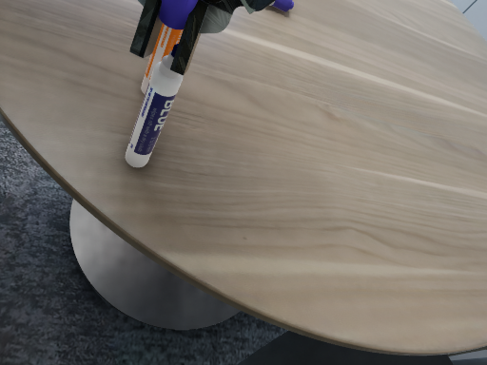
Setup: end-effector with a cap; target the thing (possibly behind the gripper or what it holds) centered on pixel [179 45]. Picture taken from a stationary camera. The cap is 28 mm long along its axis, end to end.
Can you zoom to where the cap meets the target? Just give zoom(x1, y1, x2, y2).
zoom(110, 0, 210, 100)
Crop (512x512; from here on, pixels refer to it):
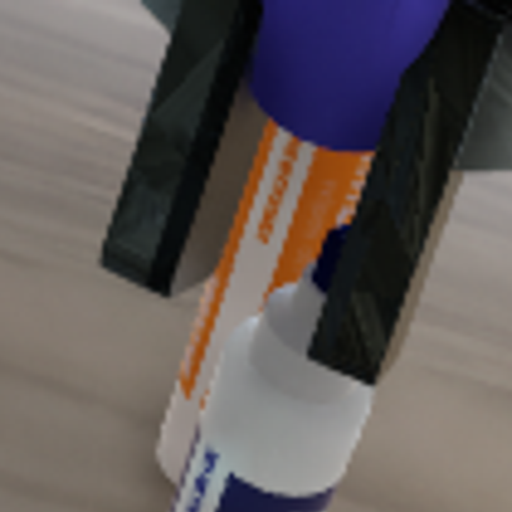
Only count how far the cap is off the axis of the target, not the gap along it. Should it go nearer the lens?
Yes
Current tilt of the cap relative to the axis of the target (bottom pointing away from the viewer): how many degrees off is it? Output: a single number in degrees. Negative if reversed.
-0.7
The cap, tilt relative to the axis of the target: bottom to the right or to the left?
right
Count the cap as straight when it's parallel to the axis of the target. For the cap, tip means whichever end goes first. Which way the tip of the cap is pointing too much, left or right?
It points too much to the right.
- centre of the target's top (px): (352, 232)
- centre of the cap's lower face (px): (327, 102)
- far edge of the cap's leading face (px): (342, 60)
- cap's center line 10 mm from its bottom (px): (349, 13)
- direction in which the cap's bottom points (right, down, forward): [-0.36, 0.53, 0.77]
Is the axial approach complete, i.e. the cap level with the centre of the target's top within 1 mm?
no
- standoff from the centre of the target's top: 11.1 mm
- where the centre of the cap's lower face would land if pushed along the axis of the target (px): (297, 188)
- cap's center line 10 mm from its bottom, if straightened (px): (356, 17)
